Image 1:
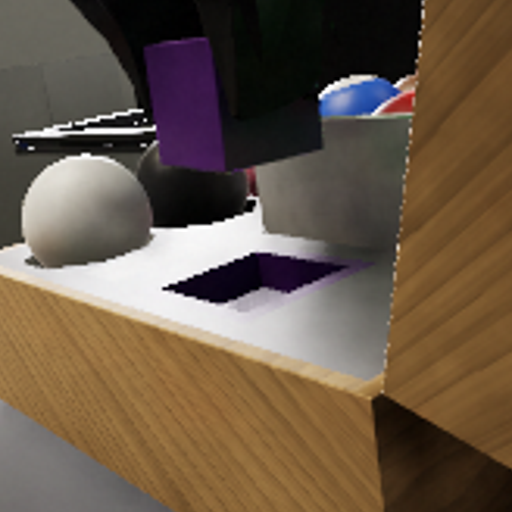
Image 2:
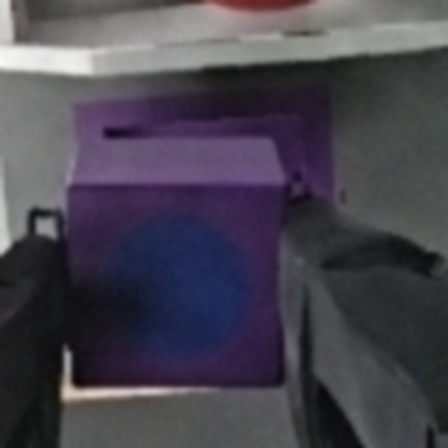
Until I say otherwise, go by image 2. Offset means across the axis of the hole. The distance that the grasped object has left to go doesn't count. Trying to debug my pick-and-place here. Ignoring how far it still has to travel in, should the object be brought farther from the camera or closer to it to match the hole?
Farther

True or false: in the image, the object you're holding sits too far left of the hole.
True

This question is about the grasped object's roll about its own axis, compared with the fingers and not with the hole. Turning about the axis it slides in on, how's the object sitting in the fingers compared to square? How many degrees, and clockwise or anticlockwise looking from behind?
2.3 degrees clockwise

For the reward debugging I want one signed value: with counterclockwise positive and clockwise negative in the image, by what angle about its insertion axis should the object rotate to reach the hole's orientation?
3.3°

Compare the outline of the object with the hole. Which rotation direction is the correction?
Counterclockwise
